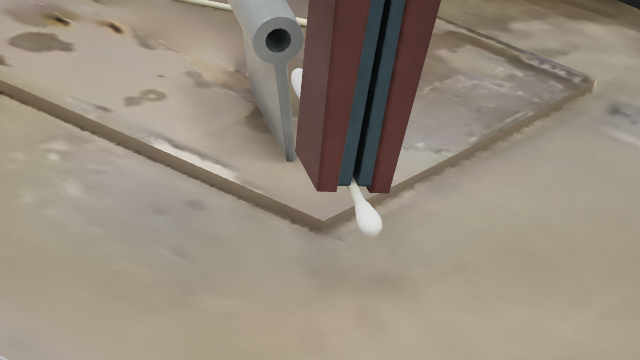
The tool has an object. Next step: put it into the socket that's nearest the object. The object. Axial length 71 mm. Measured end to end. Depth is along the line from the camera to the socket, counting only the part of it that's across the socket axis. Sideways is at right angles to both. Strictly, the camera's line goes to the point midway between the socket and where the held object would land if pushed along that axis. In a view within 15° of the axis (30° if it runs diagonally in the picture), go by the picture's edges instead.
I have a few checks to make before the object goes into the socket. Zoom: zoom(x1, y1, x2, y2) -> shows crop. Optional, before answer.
zoom(220, 0, 320, 100)
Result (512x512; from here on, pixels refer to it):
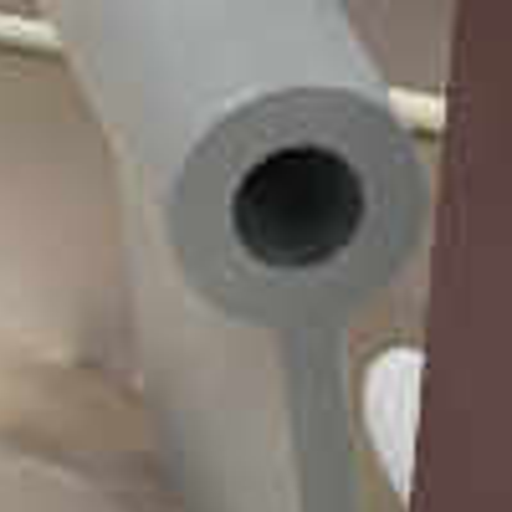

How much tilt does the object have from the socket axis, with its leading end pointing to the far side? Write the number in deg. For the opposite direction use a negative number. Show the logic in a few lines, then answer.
Leading end at x=394, y=368
10 mm back along its center line: x=444, y=472
If it were straight, that would be at x=446, y=463
The difference has a component of 7.6 px to the far side
At about 19.62 px/mm, that's 7.6 / 19.62 = 0.4 mm
Its rear end leans asin(0.4 / 10) = 2° that way, so its leading end points to the near side
Answer: -2

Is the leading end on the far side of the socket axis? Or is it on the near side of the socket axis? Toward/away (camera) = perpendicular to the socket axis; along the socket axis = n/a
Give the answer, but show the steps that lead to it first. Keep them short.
Leading end at x=394, y=368, socket at x=298, y=207
Gap along the axis ≈ 13.9 mm
Pushed straight in, it lands at x=324, y=241
Its miss has a component of 42.0 px to the far side
Scale that way ≈ 19.19 px/mm
Offset = 42.0 / 19.19 = 2.2 mm
Answer: far side

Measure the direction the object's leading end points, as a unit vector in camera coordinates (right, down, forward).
[-0.23, -0.50, 0.83]

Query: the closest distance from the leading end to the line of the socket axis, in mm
2.2 mm
